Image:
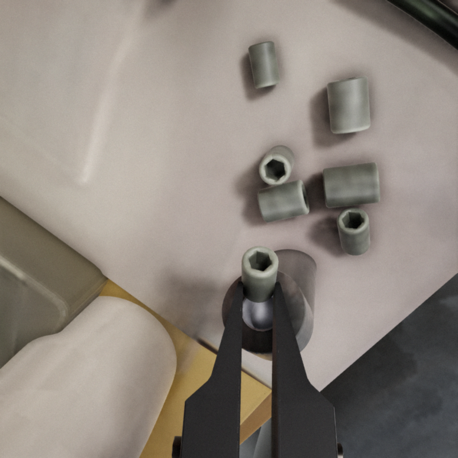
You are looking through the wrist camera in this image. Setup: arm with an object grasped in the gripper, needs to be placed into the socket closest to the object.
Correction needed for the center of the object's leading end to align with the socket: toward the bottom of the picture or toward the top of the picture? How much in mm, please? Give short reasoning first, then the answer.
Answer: Leading end at x=258, y=288, socket at x=262, y=309
Gap along the axis ≈ 6.6 mm
Pushed straight in, it lands at x=262, y=294
Its miss has a component of 14.9 px toward the top of the picture
Scale that way ≈ 3.19 px/mm
Offset = 14.9 / 3.19 = 4.7 mm
Answer: 4.7 mm down

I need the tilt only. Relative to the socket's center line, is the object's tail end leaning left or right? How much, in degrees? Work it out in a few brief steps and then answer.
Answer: Leading end at x=258, y=288
10 mm back along its center line: x=259, y=272
If it were straight, that would be at x=249, y=279
The difference has a component of 9.1 px right
At about 3.54 px/mm, that's 9.1 / 3.54 = 2.6 mm
Its tail end leans asin(2.6 / 10) = 15° that way, so its leading end points left
Answer: 15 degrees right

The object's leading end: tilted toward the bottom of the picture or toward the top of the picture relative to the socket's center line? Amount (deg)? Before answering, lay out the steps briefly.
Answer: Leading end at x=258, y=288
10 mm back along its center line: x=259, y=272
If it were straight, that would be at x=249, y=279
The difference has a component of 6.8 px toward the top of the picture
At about 3.48 px/mm, that's 6.8 / 3.48 = 2.0 mm
Its tail end leans asin(2.0 / 10) = 12° that way, so its leading end points toward the bottom of the picture
Answer: 12 degrees down

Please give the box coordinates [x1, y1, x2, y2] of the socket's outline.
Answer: [242, 289, 281, 329]

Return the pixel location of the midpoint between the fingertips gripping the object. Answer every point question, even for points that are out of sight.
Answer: x=258, y=277

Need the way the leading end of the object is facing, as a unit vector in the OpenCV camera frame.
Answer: [0.03, 0.57, 0.82]

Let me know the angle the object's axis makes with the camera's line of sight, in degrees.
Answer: 27
